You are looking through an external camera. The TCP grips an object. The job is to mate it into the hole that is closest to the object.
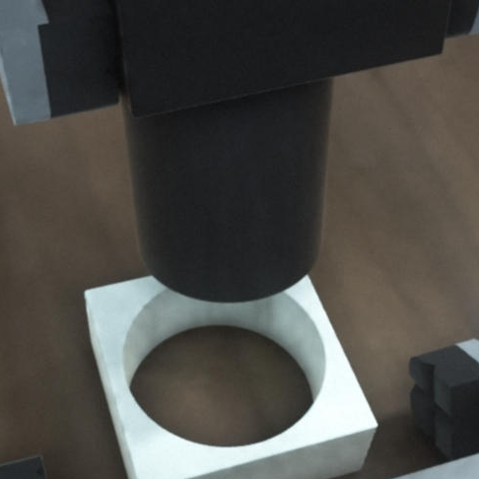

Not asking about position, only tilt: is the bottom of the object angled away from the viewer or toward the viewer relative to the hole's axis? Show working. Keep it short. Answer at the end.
If it were straight, the object would be seen about 40° from end-on
It's seen about 49° from end-on
Its top leans 49 - 40 = 9° away from the viewer, so its bottom points toward the viewer
Answer: Toward
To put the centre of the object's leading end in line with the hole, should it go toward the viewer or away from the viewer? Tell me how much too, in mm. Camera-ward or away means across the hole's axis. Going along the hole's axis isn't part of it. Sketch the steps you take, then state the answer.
Bottom at (229, 239), hole at (224, 354)
Gap along the axis ≈ 19.2 mm
Pushed straight in, it lands at (225, 297)
Its miss has a component of 57.4 px away from the viewer
Scale that way ≈ 3.99 px/mm
Offset = 57.4 / 3.99 = 14.4 mm
Answer: Toward, 14.4 mm
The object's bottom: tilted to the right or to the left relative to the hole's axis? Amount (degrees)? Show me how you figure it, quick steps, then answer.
Bottom at (229, 239)
30 mm back along its center line: (226, 107)
If it were straight, that would be at (238, 124)
The difference has a component of 12.6 px to the left
At about 5.89 px/mm, that's 12.6 / 5.89 = 2.1 mm
Its top leans asin(2.1 / 30) = 4° that way, so its bottom points to the right
Answer: Right, 4°
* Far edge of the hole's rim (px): (230, 274)
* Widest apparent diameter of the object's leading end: 185 px
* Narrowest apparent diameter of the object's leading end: 122 px
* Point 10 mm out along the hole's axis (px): (226, 327)
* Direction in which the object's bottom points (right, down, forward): [0.03, 0.72, 0.70]
